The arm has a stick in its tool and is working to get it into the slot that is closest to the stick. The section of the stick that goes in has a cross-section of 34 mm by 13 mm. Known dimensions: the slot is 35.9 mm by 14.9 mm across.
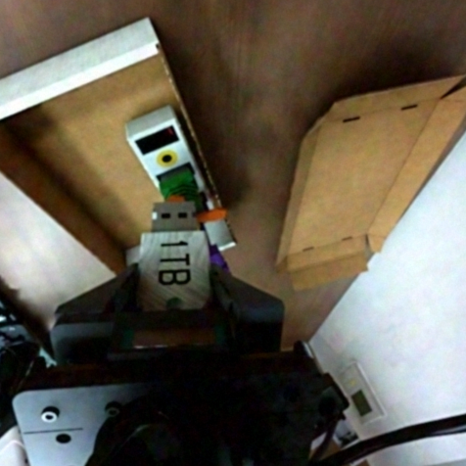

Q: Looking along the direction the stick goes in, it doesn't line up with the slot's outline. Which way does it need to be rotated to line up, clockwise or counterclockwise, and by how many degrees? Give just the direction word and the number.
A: counterclockwise 20

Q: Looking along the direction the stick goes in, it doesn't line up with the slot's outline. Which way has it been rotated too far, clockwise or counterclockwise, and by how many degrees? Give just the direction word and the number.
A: clockwise 20

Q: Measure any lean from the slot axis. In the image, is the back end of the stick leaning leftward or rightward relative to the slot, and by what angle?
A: Leftward, 9°

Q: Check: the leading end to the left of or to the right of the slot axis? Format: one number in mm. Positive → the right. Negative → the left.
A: -0.3

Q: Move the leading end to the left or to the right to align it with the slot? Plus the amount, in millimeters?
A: 0.3 mm right

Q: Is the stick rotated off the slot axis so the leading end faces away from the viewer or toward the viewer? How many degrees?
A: 9° away

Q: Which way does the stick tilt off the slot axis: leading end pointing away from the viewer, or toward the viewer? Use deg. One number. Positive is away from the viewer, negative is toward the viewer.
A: 9

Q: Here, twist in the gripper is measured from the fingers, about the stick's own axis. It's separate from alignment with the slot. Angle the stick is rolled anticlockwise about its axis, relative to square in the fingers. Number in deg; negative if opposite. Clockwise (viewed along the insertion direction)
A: 0

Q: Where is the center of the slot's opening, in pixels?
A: (157, 140)

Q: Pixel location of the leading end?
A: (174, 206)

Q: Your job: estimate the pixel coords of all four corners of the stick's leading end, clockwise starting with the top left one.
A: (153, 201), (194, 200), (194, 211), (154, 212)

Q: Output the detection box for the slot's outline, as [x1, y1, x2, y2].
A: [136, 126, 177, 153]

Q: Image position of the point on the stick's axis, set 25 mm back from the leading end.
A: (174, 228)

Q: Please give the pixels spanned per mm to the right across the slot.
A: 1.0

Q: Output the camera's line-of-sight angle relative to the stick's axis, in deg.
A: 41

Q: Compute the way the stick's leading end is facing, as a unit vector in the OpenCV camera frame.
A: [-0.07, -0.59, 0.80]

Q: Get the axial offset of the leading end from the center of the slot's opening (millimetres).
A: 93.5

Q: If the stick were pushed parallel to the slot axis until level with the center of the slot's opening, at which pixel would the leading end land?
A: (157, 140)

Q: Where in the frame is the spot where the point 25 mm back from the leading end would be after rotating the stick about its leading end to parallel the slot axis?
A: (180, 230)
